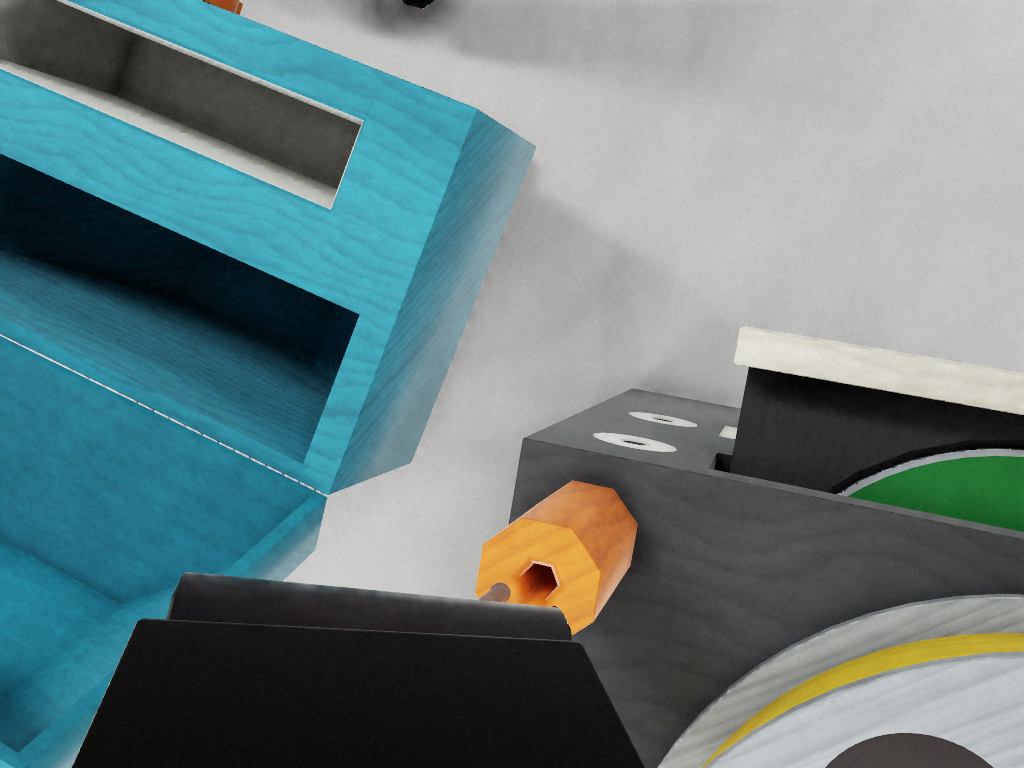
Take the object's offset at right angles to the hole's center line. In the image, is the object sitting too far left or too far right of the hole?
Left
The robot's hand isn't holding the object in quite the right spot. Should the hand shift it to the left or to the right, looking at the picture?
It should shift it to the right.
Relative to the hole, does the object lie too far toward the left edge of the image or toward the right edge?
It lies too far toward the left edge.
